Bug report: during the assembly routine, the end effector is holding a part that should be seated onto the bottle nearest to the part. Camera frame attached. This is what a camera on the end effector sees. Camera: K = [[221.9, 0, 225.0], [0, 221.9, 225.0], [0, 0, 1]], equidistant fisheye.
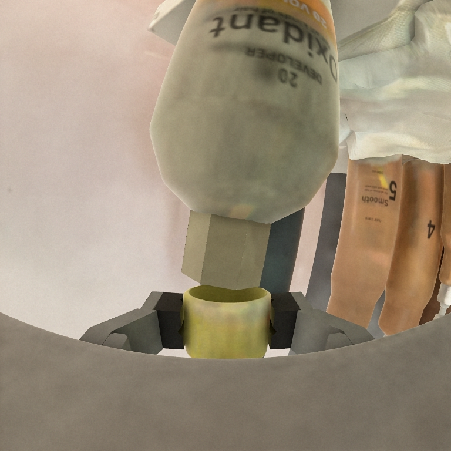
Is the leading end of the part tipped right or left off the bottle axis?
Left
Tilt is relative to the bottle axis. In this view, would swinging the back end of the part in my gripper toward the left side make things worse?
No
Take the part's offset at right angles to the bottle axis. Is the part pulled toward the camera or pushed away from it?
pushed
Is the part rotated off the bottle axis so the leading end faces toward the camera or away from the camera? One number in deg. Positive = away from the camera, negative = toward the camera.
5.3
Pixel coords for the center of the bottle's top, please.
[221, 275]
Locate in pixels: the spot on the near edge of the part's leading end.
[225, 304]
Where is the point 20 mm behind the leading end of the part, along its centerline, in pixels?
[226, 337]
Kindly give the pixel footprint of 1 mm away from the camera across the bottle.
0.8
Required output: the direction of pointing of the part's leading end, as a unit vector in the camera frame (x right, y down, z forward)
[0.01, -1.00, 0.05]
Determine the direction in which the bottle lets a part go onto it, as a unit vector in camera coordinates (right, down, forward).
[0.16, -0.99, -0.05]
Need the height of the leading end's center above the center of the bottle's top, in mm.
7.5 mm
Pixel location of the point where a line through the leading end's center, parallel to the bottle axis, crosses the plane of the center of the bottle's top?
[230, 273]
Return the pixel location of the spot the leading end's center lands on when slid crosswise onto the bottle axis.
[217, 295]
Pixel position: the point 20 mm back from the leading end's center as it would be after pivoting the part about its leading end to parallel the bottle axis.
[219, 335]
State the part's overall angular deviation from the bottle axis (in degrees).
10.2°
